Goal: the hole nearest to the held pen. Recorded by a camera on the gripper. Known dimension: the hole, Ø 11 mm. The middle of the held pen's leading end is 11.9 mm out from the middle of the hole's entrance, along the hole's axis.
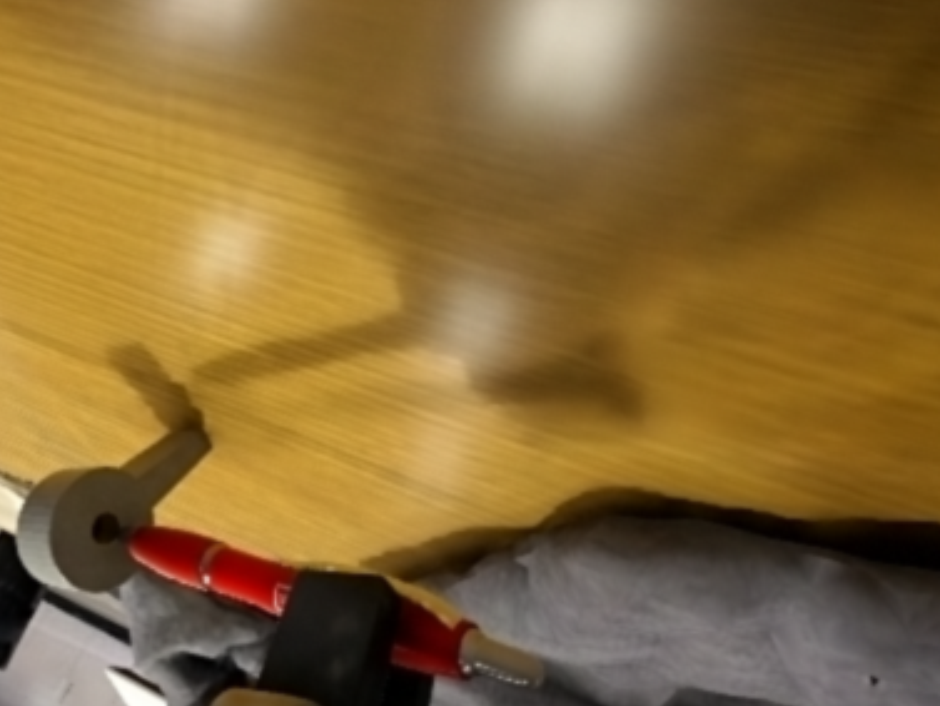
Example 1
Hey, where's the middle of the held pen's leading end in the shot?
(120,534)
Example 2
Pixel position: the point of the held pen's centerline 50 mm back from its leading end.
(213,565)
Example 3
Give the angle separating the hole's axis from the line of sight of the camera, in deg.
33 deg
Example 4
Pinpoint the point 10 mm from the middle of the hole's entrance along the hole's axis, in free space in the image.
(122,530)
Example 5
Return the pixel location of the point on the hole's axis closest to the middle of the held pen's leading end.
(125,530)
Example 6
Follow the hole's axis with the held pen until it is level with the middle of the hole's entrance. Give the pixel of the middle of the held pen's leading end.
(100,532)
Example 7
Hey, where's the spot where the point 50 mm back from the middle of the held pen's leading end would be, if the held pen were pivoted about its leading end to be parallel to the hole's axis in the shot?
(224,544)
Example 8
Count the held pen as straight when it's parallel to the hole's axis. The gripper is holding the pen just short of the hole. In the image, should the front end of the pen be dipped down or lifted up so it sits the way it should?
down
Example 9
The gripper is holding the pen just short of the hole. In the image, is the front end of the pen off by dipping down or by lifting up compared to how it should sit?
up
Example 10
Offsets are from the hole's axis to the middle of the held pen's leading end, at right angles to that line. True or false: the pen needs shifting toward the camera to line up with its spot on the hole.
False
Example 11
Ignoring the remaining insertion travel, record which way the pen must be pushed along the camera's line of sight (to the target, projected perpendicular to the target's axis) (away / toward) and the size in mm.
Away, 2 mm
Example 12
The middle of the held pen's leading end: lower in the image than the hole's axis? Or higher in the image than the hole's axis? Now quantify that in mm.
Lower, 1 mm
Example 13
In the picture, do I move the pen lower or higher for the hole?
Move it higher in the picture.
